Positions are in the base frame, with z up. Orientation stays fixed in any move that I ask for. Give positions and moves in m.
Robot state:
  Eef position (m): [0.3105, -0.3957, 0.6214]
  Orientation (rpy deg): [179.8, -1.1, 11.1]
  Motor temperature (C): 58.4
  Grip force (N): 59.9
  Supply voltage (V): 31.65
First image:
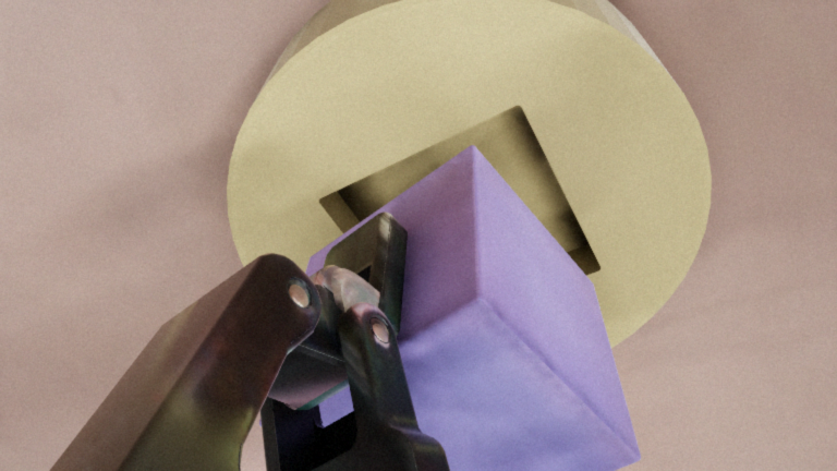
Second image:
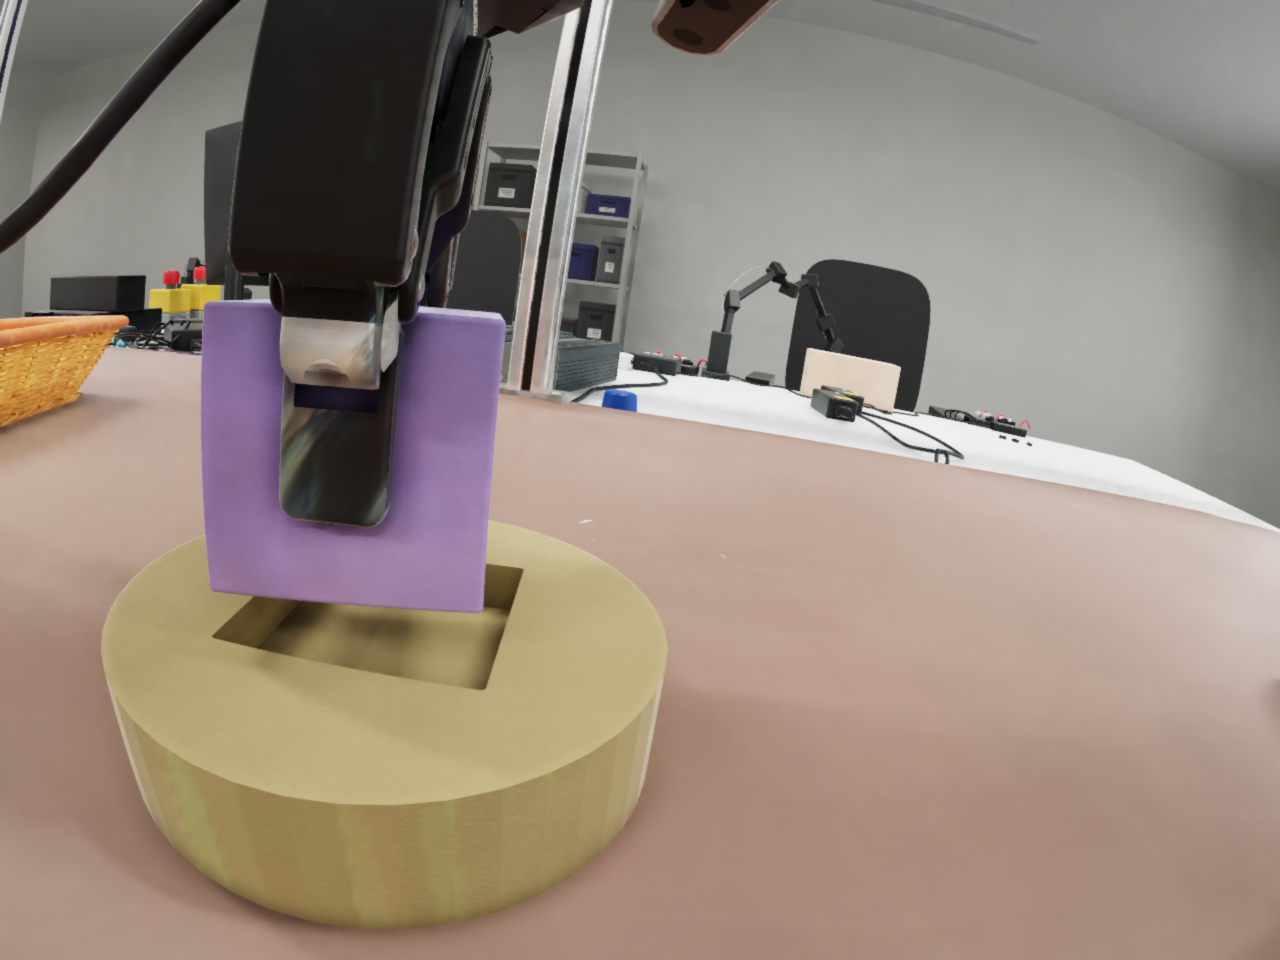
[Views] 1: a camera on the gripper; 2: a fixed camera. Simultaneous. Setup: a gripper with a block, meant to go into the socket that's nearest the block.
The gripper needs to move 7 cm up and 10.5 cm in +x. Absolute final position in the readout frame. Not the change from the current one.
[0.4155, -0.3957, 0.6914]
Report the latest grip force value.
59.9 N
